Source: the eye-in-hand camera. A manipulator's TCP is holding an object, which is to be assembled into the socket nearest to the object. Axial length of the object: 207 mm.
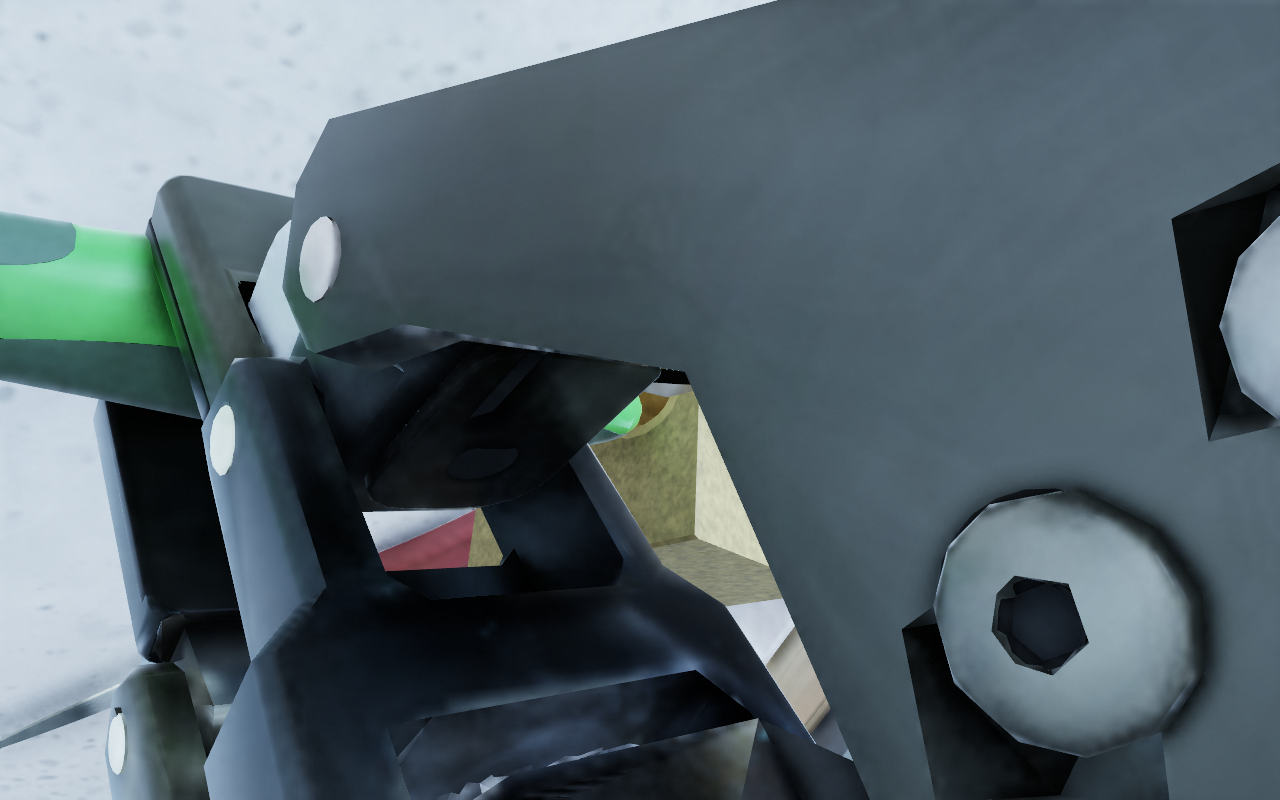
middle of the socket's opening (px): (641, 383)
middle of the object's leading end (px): (635, 411)
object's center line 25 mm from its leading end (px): (502, 388)
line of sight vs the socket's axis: 51 degrees
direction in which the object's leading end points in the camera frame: [0.74, 0.14, 0.66]
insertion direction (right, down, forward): [0.68, 0.35, 0.64]
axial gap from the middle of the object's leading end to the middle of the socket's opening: 3.2 mm
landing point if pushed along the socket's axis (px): (648, 418)

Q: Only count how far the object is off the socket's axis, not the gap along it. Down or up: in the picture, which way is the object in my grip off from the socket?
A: down

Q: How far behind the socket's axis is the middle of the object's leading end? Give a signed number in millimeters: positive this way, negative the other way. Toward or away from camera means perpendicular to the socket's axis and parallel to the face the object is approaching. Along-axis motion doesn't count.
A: -5.7

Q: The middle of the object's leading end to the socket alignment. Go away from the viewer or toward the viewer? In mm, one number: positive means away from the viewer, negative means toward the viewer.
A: 5.7

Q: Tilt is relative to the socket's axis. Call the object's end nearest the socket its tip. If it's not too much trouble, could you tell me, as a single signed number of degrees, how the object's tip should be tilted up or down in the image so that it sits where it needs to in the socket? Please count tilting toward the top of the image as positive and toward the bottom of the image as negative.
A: -12°

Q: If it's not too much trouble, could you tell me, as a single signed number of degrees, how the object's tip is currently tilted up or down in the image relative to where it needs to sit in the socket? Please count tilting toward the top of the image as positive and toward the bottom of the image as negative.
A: +12°
